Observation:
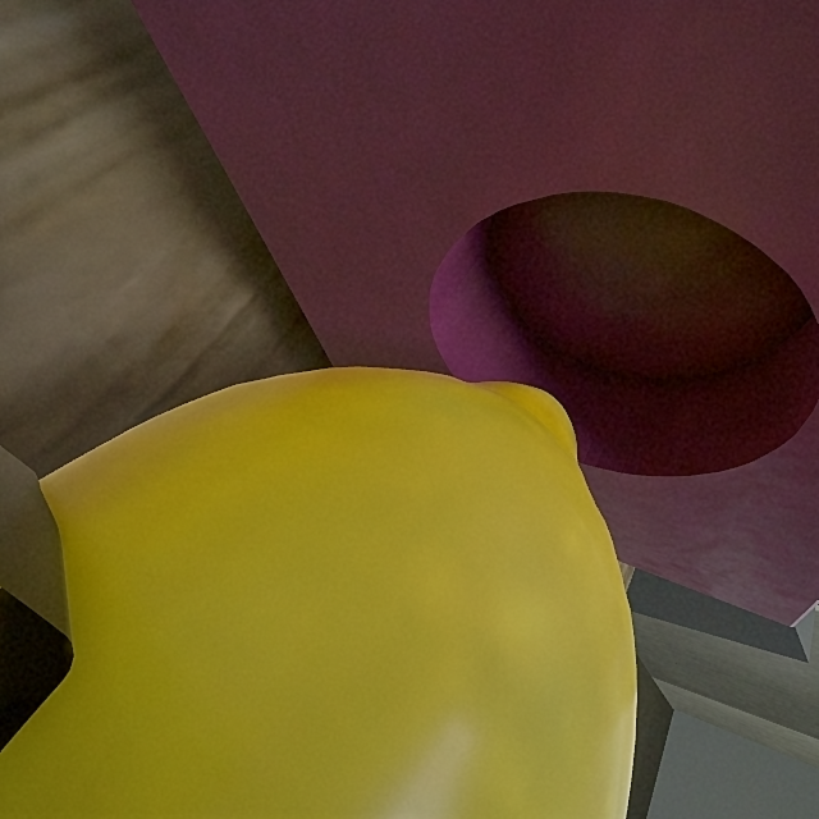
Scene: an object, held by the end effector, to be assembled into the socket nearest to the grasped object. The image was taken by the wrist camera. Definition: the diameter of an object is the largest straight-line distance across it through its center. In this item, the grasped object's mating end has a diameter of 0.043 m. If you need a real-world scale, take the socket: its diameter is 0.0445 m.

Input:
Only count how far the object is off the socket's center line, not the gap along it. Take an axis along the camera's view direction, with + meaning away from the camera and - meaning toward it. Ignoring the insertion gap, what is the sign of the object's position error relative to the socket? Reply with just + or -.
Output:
+
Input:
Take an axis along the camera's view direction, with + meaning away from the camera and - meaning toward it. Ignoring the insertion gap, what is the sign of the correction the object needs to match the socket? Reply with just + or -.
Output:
-
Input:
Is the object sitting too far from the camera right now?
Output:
Yes
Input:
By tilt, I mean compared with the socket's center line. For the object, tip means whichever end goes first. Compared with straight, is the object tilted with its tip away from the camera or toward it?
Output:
It's tilted with its tip toward the camera.
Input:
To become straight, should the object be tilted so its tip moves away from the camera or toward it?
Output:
It should be tilted so its tip moves away from the camera.
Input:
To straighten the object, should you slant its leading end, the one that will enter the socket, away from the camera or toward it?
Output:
away
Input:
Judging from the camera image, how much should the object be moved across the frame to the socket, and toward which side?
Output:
2.3 mm toward the right
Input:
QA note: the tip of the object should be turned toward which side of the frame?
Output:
Left
